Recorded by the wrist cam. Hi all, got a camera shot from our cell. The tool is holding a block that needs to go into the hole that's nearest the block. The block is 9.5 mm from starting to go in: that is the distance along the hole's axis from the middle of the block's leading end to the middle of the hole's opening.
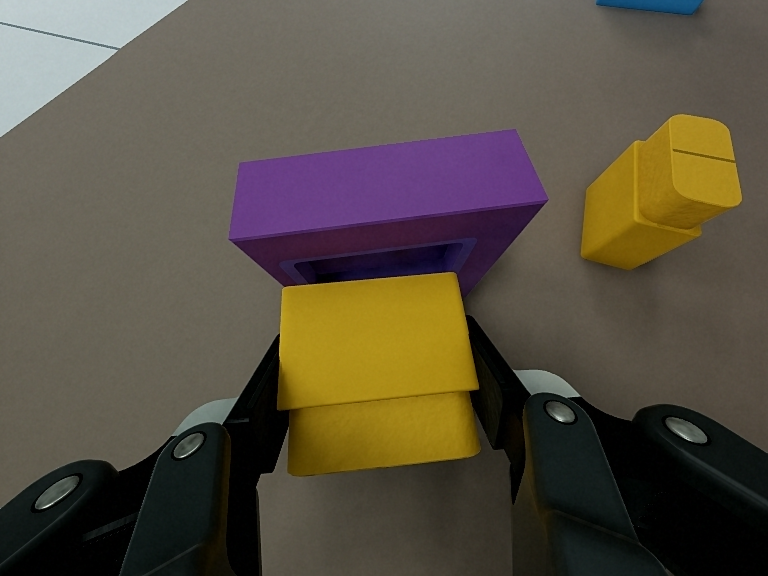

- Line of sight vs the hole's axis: 64°
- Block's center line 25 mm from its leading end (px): x=377, y=357
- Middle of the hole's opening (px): x=380, y=271

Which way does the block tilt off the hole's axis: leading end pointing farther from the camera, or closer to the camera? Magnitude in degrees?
0°

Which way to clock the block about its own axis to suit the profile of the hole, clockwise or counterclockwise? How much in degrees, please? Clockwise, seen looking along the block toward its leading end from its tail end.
2° counterclockwise
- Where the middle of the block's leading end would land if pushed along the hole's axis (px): x=369, y=272
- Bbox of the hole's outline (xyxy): [291, 241, 465, 293]
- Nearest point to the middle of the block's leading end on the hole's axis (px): x=383, y=292
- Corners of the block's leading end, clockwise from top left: x=279, y=286, x=458, y=270, x=439, y=298, x=306, y=311
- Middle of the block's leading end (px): x=372, y=293
